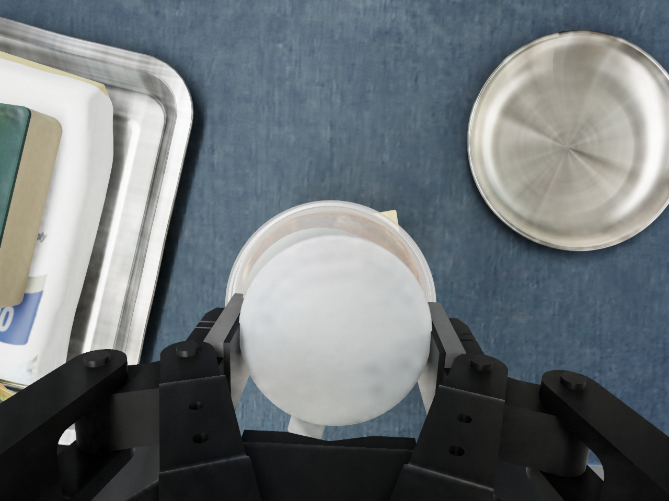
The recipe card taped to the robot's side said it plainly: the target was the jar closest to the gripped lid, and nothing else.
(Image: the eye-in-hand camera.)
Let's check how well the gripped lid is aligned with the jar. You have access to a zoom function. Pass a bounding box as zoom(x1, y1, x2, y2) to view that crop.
zoom(190, 141, 550, 501)
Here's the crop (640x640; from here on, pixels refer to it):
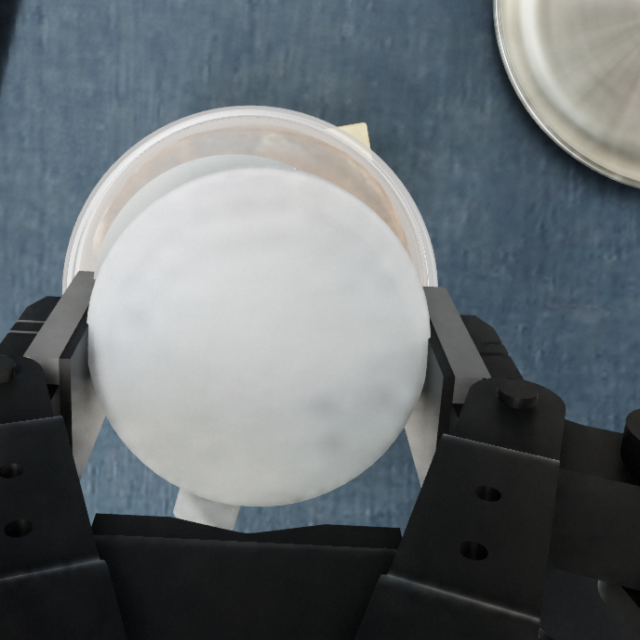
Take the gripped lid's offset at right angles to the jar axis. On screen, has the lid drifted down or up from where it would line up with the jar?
Down
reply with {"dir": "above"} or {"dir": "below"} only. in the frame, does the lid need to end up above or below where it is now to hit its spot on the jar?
{"dir": "above"}
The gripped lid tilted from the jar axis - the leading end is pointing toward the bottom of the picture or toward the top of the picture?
up
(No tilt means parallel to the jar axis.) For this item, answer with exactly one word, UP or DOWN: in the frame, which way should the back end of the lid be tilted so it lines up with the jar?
UP
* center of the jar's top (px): (233, 295)
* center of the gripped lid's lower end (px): (258, 325)
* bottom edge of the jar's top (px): (233, 437)
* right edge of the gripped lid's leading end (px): (419, 325)
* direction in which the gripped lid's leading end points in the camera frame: [0.01, -0.07, 1.00]
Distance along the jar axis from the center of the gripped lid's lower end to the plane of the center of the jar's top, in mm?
Unclear when looking along the axis: probably 0 to 9 mm. A look from the side would settle it.
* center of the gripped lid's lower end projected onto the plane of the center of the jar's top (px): (258, 318)
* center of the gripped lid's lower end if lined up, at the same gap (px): (232, 301)
